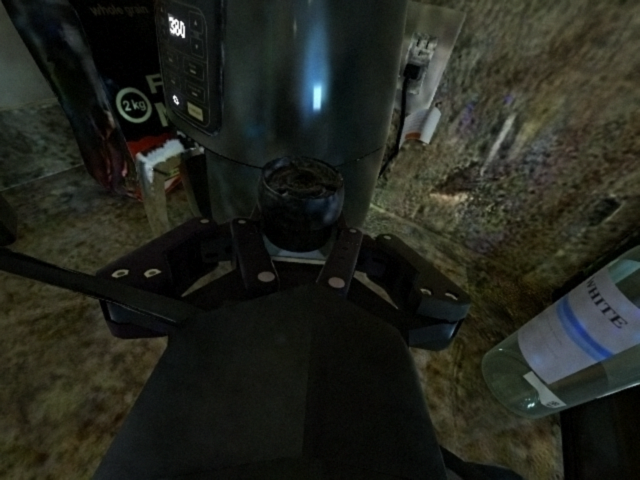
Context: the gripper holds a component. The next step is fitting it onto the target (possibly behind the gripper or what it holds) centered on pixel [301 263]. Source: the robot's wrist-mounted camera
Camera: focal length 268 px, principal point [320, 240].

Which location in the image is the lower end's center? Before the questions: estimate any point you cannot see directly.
[297, 229]
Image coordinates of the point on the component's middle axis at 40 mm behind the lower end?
[303, 178]
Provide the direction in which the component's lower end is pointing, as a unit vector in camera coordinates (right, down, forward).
[-0.13, 0.71, 0.69]
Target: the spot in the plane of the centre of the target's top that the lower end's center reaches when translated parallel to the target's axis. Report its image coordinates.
[294, 257]
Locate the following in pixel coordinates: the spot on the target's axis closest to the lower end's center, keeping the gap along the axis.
[305, 235]
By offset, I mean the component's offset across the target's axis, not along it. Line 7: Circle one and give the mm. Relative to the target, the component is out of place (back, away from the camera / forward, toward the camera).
Back, away from the camera, 5.5 mm
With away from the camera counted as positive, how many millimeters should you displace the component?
-5.5 mm
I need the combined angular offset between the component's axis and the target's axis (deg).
1°
